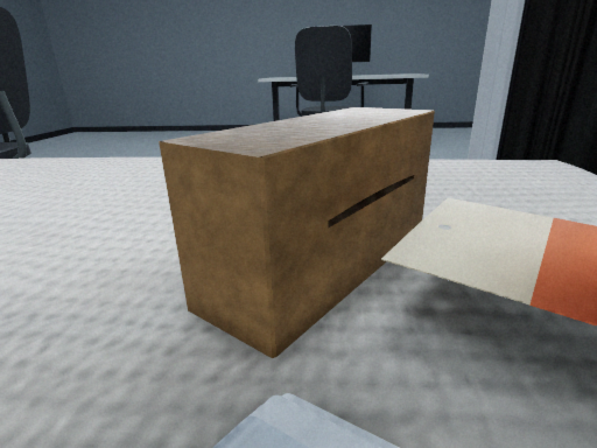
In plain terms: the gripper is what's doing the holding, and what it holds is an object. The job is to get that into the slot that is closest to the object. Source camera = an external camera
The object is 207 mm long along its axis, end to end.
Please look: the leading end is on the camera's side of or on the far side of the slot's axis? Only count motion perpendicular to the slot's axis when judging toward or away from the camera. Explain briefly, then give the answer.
Leading end at (420, 222), slot at (378, 194)
Gap along the axis ≈ 17.3 mm
Pushed straight in, it lands at (378, 213)
Its miss has a component of 3.3 px away from the camera
Scale that way ≈ 1.07 px/mm
Offset = 3.3 / 1.07 = 3.1 mm
Final answer: far side

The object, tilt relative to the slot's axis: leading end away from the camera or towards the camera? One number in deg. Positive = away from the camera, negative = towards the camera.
-2

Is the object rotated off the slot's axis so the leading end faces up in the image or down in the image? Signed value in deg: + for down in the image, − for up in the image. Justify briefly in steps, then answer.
Leading end at (420, 222)
50 mm back along its center line: (587, 263)
If it were straight, that would be at (589, 260)
The difference has a component of 3.4 px down in the image
At about 3.44 px/mm, that's 3.4 / 3.44 = 1.0 mm
Its back end leans asin(1.0 / 50) = 1° that way, so its leading end points up in the image
Final answer: -1

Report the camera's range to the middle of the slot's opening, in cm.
14.6 cm

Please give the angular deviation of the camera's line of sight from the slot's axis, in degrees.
65°

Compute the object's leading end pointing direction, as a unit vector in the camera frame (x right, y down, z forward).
[-0.80, -0.24, 0.55]

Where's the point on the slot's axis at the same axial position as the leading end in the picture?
(422, 203)
